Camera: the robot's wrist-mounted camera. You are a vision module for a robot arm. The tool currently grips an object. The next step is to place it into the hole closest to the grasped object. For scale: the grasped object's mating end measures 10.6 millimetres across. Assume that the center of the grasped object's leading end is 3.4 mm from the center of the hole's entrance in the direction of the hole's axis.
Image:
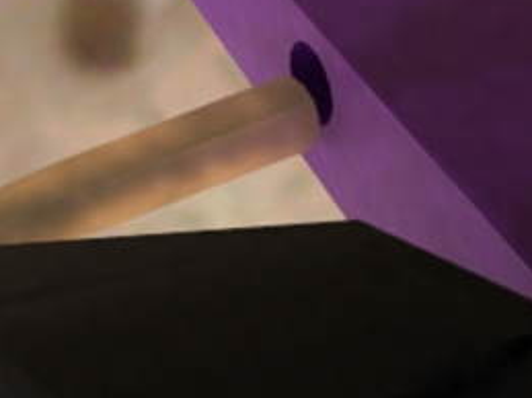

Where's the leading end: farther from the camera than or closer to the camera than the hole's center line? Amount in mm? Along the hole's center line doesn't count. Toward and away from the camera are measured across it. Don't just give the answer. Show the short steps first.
Leading end at [291, 114], hole at [310, 84]
Gap along the axis ≈ 3.4 mm
Pushed straight in, it lands at [317, 105]
Its miss has a component of 0.1 px farther from the camera
Scale that way ≈ 2.95 px/mm
Offset = 0.1 / 2.95 = 0.0 mm
Answer: 0.0 mm

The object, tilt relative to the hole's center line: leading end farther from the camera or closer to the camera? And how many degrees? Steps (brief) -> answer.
If it were straight, the object would be seen about 72° from end-on
It's seen about 57° from end-on
Its back end leans 72 - 57 = 15° closer to the camera, so its leading end points farther from the camera
Answer: 15° farther
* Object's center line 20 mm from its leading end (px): [156, 166]
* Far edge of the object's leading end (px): [268, 121]
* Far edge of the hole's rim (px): [294, 90]
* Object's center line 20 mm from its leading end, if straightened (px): [145, 164]
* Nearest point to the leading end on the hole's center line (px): [284, 93]
